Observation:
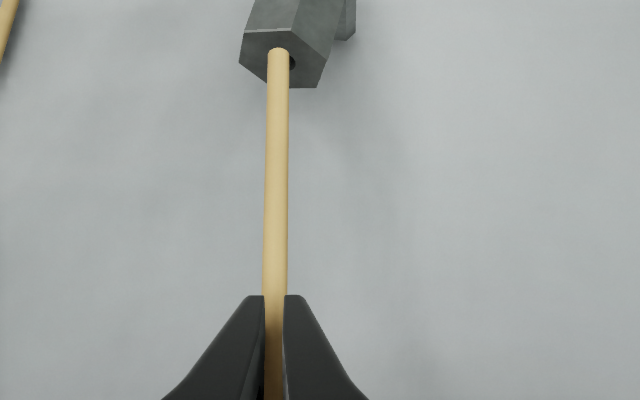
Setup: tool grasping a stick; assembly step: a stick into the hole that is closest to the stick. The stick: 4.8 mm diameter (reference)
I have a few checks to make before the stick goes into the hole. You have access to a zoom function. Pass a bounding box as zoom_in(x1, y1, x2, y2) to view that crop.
zoom_in(150, 0, 380, 230)
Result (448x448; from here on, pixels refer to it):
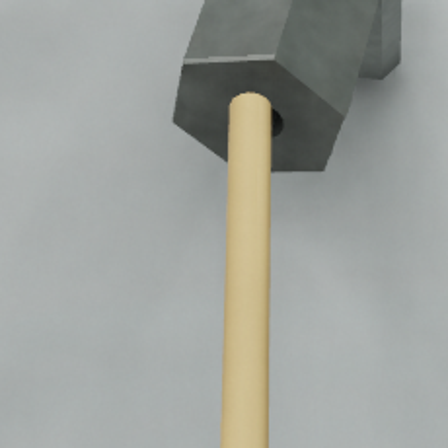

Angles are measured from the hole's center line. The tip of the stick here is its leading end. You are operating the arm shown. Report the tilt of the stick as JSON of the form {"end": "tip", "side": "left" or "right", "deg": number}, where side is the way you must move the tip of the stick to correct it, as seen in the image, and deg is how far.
{"end": "tip", "side": "right", "deg": 13}

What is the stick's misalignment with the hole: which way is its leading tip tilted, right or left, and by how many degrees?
Left, 13 degrees

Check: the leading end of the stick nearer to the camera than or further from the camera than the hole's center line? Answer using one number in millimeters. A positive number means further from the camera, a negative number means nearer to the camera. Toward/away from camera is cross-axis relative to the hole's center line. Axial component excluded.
-8.8

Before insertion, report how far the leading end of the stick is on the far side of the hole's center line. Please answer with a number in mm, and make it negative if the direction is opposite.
-8.8

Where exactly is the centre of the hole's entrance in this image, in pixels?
(256,119)

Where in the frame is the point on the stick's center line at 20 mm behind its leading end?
(248,251)

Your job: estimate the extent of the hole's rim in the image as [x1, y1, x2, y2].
[229, 100, 283, 138]

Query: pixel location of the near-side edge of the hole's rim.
(262,102)

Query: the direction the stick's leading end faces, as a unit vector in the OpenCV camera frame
[-0.02, -0.88, 0.47]

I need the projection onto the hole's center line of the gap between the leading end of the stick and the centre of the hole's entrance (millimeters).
5.1

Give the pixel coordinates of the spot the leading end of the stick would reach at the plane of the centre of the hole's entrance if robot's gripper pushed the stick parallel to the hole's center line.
(261,71)
